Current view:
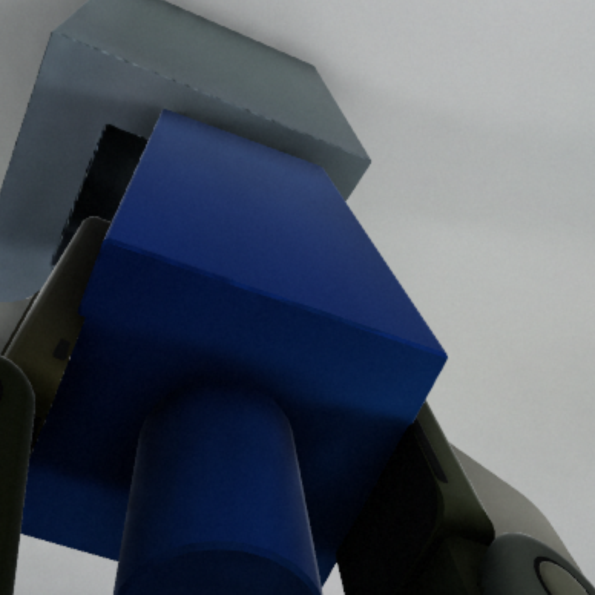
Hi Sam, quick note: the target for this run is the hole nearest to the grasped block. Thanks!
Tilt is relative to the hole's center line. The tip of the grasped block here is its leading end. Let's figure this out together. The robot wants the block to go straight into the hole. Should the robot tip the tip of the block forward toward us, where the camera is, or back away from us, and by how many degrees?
Forward toward us, 11 degrees.

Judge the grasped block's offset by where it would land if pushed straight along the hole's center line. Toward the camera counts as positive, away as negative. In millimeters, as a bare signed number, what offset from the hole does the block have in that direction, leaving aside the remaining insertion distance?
12.0

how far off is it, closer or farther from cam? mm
closer, 12.0 mm

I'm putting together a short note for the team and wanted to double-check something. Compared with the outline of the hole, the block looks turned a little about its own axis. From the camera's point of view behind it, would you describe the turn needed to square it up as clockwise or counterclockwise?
Clockwise

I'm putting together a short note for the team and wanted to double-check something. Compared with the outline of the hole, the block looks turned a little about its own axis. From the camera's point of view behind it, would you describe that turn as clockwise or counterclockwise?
Counterclockwise

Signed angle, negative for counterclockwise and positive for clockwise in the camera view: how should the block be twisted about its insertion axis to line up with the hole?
3°

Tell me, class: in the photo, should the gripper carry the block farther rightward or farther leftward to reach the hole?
It should carry it farther leftward.

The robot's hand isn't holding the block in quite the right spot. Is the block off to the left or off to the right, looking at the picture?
It's off to the right.

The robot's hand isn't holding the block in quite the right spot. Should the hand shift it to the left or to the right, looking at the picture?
It should shift it to the left.
